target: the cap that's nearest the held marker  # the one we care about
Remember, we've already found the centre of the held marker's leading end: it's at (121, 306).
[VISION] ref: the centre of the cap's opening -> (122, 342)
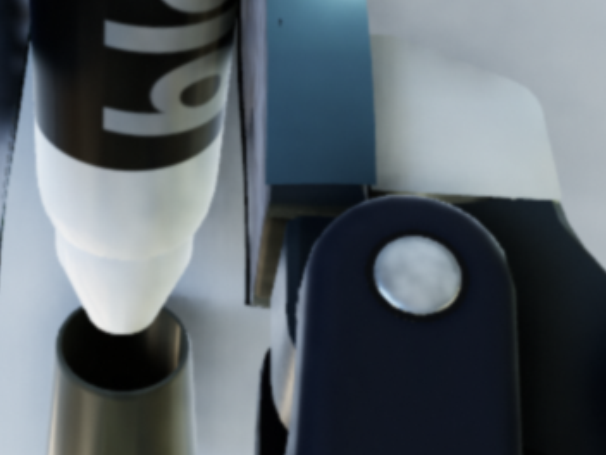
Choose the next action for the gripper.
Swing the held marker's tail end 3 degrees to the far side, pivoting on its leading end. Shift the held marker 0.22 cm to the far side. Then push it straight in.
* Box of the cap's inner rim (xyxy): [60, 298, 184, 391]
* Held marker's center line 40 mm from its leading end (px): (132, 5)
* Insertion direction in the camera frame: [-0.02, 0.78, 0.62]
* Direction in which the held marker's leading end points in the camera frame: [-0.04, 0.75, 0.66]
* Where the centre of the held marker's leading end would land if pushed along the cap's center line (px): (121, 357)
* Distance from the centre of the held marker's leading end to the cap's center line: 0.22 cm
